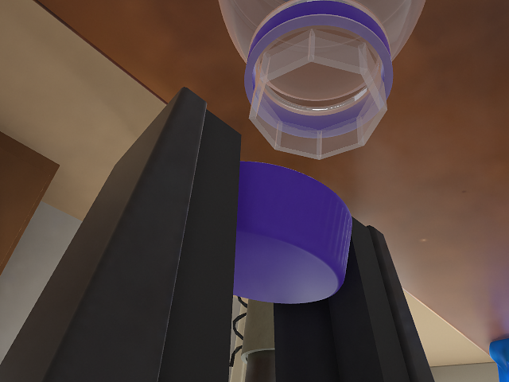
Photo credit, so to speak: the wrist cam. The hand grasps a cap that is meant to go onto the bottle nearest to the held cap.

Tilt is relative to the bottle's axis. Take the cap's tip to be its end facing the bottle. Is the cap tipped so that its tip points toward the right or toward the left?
Its tip points toward the right.
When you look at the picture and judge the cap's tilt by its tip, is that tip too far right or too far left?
The tip is too far right.
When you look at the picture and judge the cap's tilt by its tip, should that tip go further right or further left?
The tip should go further left.
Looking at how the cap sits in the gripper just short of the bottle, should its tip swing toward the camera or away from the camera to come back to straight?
Its tip should swing 3° away from the camera.
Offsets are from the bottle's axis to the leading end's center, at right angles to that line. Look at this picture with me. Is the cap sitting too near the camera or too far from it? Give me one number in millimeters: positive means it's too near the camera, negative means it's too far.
-9 mm
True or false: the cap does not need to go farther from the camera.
True
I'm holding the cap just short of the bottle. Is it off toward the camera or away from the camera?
It's off away from the camera.
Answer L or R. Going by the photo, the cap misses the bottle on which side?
L
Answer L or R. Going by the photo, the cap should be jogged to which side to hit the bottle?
R
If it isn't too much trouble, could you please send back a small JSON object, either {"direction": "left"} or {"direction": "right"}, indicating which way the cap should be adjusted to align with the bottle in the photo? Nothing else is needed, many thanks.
{"direction": "right"}
